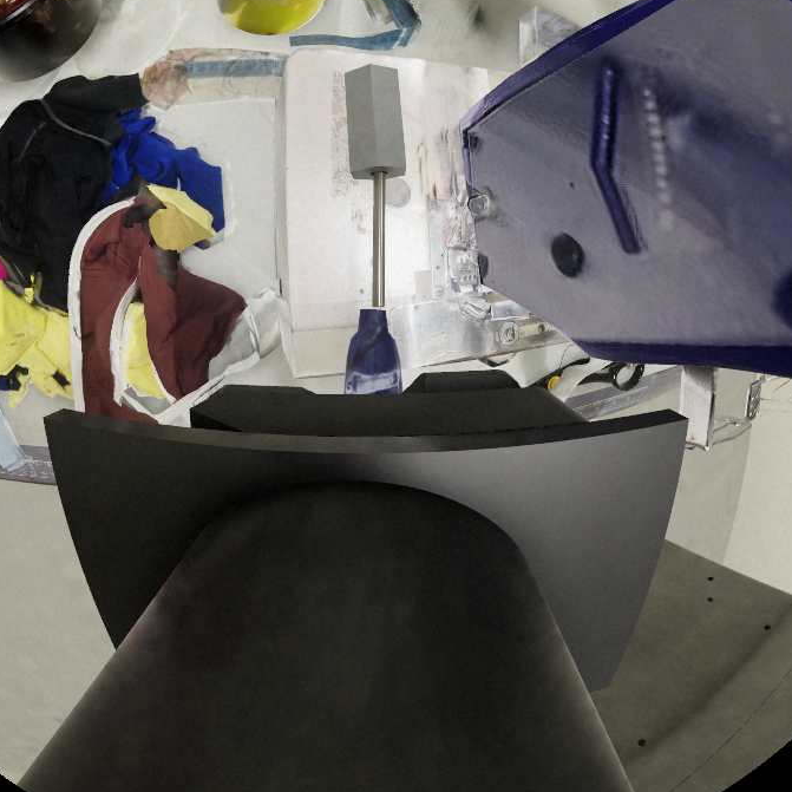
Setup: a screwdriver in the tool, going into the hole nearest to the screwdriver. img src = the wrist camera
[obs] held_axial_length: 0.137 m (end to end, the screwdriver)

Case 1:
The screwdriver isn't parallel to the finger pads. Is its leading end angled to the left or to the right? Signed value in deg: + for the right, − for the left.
1

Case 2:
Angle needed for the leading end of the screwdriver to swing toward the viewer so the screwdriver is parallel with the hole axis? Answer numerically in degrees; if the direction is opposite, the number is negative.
6

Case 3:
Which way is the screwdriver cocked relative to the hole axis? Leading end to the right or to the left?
Right

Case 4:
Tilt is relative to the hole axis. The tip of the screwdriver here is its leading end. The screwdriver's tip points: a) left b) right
b

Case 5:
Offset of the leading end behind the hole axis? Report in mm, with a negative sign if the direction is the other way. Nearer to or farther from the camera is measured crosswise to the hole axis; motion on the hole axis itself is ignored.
-2.4
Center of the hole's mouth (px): (378, 173)
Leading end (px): (379, 173)
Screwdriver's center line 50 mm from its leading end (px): (379, 301)
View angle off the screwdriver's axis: 71 degrees
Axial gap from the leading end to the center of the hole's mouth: 0.5 mm
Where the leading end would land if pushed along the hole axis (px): (379, 172)
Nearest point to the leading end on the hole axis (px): (378, 174)
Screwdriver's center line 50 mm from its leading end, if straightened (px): (388, 301)
